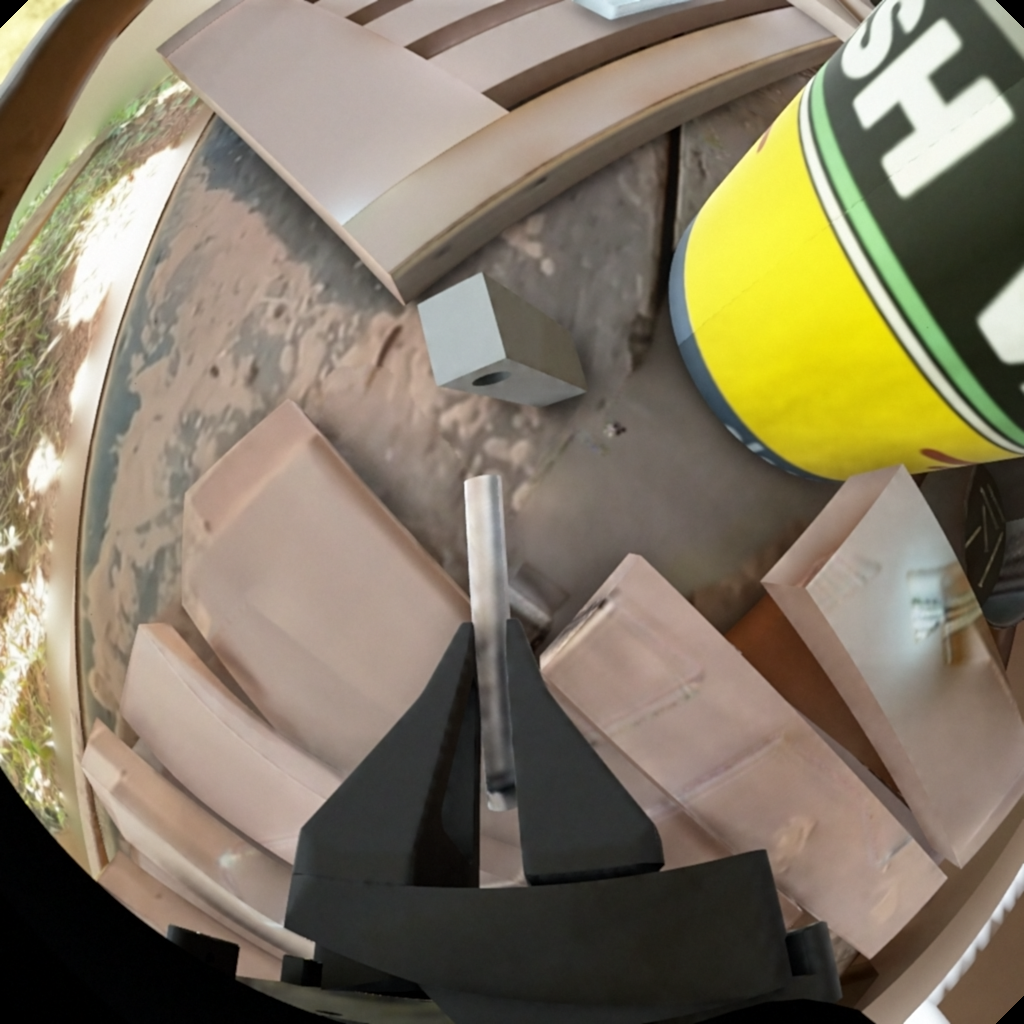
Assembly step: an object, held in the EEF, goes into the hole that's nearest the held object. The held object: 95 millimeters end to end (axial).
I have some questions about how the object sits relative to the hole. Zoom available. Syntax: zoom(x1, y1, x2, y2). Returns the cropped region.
zoom(310, 300, 620, 610)
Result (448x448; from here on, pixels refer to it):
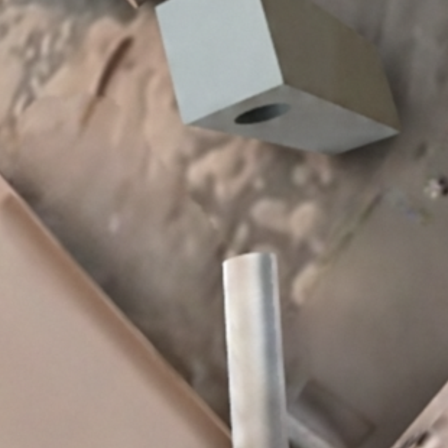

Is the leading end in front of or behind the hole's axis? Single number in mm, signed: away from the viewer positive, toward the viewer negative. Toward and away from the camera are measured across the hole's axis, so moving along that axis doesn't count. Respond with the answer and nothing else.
1.3

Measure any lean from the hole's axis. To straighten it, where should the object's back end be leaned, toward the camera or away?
It should be leaned away from the camera.

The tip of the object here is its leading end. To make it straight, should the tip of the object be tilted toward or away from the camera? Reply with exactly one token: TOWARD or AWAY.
TOWARD

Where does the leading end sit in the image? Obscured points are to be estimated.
[249, 257]

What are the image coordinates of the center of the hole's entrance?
[262, 114]

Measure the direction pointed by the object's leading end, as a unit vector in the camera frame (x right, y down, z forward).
[-0.07, -0.98, 0.20]

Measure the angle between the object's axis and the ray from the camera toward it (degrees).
74

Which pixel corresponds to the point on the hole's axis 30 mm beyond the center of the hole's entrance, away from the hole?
[300, 256]

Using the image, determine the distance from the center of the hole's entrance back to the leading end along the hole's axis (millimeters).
27.4

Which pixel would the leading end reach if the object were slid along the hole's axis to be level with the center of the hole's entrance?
[216, 127]

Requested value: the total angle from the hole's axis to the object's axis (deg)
15
